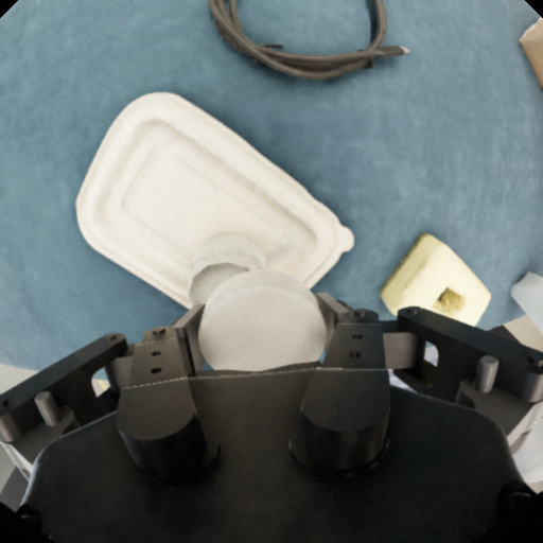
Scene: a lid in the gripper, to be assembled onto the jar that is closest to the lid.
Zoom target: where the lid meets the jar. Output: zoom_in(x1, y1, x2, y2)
zoom_in(100, 180, 390, 470)
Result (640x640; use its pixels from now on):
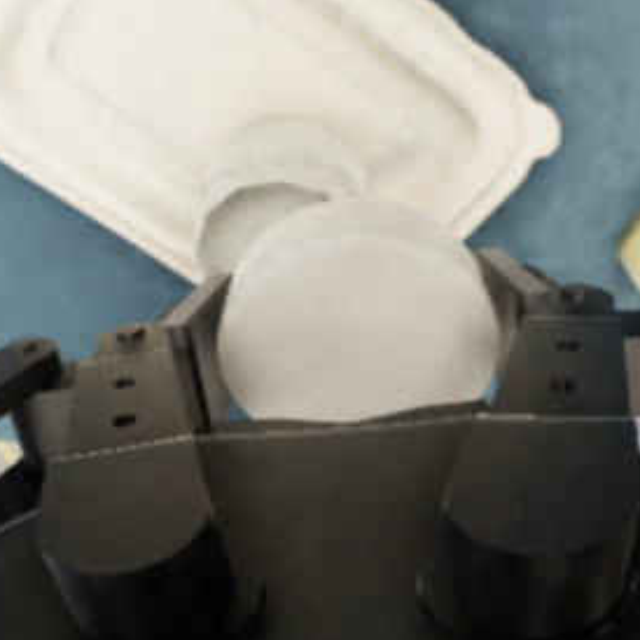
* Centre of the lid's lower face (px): (357, 313)
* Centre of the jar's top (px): (278, 258)
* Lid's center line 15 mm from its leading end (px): (359, 360)
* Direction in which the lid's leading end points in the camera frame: [-0.06, -0.42, 0.90]
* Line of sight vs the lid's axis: 36 degrees
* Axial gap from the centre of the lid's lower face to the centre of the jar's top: 32.9 mm
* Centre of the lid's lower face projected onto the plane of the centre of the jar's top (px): (350, 233)
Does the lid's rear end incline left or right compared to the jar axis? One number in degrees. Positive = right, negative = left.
-1
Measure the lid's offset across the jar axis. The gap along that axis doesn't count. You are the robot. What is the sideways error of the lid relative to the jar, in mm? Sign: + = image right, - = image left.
+18.7 mm
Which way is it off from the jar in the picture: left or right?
Right
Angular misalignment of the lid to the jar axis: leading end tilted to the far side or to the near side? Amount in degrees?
Far side, 2 degrees
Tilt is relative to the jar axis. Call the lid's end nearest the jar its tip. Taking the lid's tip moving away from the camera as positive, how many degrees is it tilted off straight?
2°
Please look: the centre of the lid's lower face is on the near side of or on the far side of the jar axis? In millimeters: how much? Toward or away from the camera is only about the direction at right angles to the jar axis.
Near side, 8.1 mm
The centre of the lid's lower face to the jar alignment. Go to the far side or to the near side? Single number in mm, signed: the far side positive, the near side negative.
8.1
